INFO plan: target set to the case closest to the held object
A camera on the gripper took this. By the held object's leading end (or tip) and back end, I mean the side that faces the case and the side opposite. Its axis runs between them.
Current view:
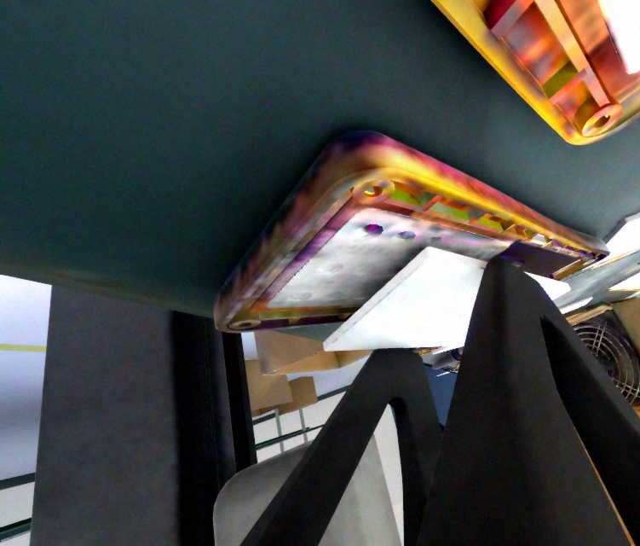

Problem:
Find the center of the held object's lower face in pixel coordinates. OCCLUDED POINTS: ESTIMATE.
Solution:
[457, 309]
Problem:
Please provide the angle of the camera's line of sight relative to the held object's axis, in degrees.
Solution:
70
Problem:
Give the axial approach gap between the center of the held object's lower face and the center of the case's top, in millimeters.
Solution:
7.5
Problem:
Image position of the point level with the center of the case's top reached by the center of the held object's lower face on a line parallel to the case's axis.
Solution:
[448, 284]
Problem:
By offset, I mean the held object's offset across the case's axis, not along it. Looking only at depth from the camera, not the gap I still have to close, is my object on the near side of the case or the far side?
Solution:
It's on the near side.
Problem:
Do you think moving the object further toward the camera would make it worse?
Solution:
Yes
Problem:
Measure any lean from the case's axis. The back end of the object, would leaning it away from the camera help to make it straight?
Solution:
Yes
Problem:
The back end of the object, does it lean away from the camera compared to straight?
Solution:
No
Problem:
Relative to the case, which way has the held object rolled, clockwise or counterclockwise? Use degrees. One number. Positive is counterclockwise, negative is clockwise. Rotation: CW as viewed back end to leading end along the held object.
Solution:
2
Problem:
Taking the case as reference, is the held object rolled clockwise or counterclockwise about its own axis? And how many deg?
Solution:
2 degrees counterclockwise
